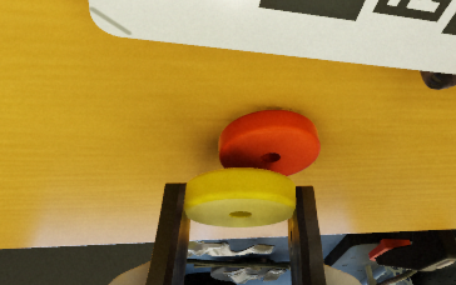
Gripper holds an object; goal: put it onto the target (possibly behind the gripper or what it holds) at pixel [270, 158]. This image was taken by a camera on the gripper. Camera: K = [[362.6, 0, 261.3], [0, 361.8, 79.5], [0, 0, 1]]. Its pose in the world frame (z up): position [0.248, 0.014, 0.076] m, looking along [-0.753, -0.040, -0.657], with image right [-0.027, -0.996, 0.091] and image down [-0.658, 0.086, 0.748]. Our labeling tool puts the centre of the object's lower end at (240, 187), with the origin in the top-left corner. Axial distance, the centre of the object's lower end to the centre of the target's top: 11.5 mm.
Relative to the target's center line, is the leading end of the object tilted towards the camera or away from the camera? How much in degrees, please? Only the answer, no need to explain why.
Towards, 6°

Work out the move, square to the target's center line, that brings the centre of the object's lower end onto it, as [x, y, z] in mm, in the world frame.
[-2.8, -11.5, 0.0]

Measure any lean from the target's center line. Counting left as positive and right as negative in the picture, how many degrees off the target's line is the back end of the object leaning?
4°

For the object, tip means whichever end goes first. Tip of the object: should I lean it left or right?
Left.

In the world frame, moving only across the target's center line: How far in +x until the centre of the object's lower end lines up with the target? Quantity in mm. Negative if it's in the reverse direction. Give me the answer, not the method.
-2.8

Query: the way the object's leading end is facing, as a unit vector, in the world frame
[0.10, -0.07, -0.99]

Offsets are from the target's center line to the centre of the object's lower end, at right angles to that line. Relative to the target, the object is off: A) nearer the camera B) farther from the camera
A

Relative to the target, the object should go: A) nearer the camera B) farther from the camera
B
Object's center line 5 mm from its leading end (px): (240, 201)
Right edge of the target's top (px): (320, 153)
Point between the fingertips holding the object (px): (240, 194)
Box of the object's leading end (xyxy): [184, 165, 296, 203]
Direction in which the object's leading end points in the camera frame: [-0.02, -0.82, 0.58]
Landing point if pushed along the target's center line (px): (239, 157)
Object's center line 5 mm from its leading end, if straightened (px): (241, 201)
